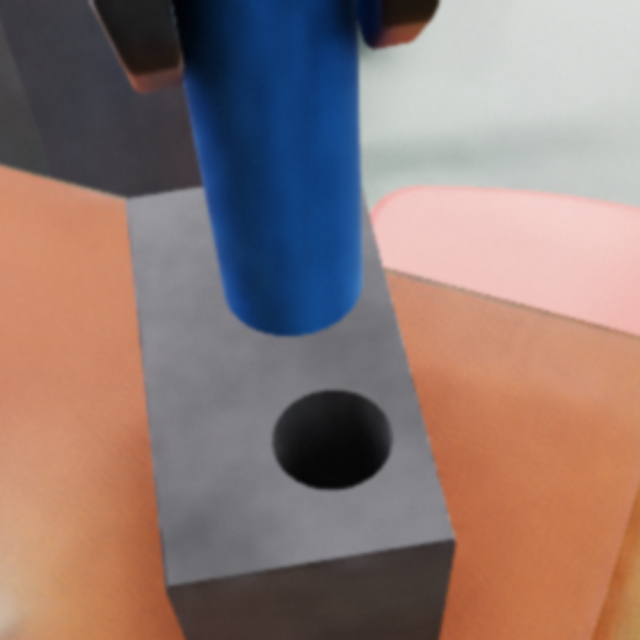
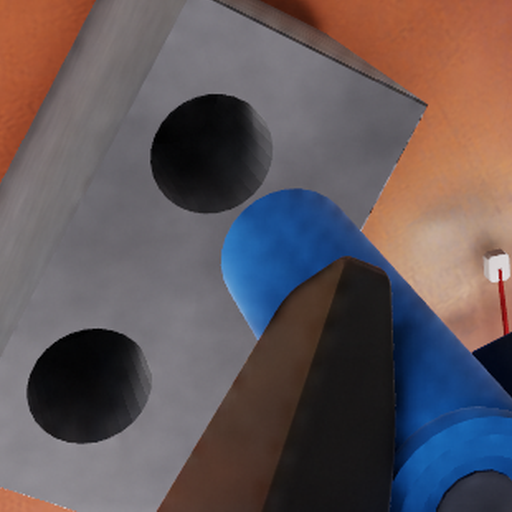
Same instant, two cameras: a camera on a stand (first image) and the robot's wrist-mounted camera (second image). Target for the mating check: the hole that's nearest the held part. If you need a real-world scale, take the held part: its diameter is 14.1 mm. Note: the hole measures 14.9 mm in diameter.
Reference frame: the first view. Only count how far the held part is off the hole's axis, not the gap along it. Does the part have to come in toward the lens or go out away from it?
in
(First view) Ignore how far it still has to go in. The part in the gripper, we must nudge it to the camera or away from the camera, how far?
To the camera, 1 mm.
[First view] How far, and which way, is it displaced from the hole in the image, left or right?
3 mm left
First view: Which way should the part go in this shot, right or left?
It should go right.
